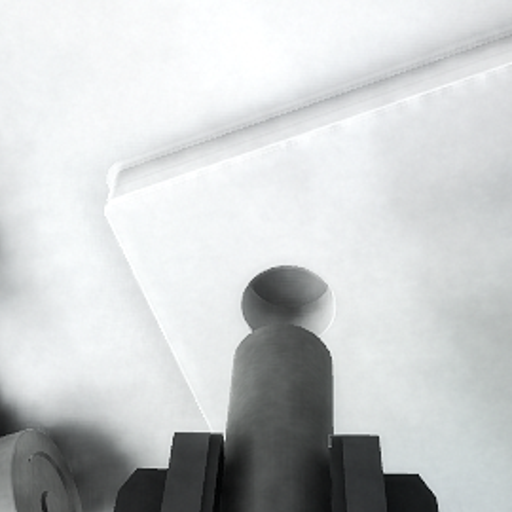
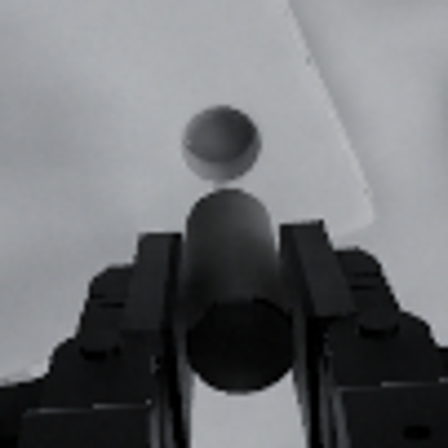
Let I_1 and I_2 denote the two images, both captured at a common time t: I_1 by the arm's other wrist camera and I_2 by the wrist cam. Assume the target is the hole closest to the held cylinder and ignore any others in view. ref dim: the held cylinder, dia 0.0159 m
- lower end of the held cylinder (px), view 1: (282, 364)
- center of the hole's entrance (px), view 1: (288, 306)
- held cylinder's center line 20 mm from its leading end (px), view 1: (279, 440)
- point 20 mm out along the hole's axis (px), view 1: (285, 366)
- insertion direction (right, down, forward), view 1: [0.12, -0.46, 0.88]
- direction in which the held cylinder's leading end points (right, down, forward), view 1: [0.12, -0.47, 0.87]
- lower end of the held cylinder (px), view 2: (228, 228)
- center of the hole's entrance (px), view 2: (220, 145)
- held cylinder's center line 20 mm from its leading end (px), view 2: (233, 269)
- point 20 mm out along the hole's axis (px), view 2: (223, 173)
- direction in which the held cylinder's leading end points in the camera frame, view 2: [-0.04, -0.28, 0.96]
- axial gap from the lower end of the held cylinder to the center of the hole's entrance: 30 mm
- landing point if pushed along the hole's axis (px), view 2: (223, 177)
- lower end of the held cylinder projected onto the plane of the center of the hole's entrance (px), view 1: (287, 271)

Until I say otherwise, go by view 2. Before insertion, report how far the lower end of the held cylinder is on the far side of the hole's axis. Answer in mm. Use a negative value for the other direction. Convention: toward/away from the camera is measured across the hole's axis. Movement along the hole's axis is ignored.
7

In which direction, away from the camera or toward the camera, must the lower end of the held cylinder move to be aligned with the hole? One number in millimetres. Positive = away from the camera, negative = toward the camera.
-7

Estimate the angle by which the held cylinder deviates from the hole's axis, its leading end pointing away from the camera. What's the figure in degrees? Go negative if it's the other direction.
1
